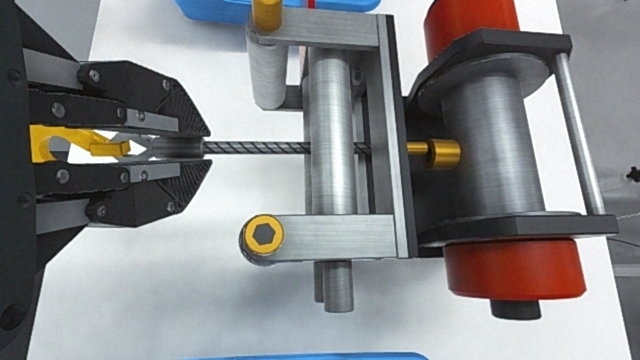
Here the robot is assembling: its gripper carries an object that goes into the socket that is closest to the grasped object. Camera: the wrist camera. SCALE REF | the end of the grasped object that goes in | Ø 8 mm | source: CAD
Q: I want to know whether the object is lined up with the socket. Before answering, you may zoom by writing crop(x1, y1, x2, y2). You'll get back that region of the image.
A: crop(370, 110, 470, 210)
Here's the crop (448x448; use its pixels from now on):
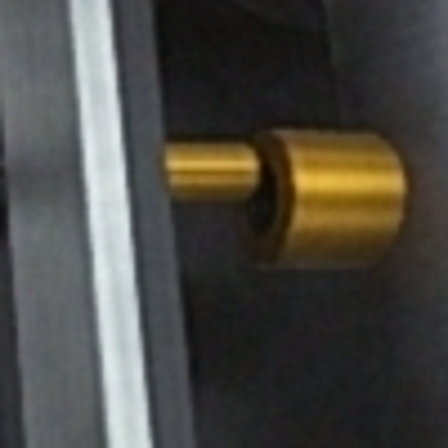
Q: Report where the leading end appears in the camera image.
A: (248,171)
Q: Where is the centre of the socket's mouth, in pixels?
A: (262,199)
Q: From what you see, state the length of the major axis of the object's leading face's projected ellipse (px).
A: 55 px
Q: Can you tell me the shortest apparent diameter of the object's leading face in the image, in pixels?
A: 25 px
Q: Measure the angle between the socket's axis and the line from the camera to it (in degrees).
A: 64 degrees
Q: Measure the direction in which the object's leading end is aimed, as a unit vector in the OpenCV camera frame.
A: [0.99, -0.01, 0.15]
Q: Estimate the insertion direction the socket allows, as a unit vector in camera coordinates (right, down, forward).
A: [0.99, 0.01, 0.13]
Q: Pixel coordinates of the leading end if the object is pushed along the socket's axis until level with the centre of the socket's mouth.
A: (263,172)
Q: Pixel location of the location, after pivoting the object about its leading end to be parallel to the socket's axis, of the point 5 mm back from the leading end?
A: (216,171)
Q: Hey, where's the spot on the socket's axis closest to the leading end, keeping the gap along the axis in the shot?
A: (247,198)
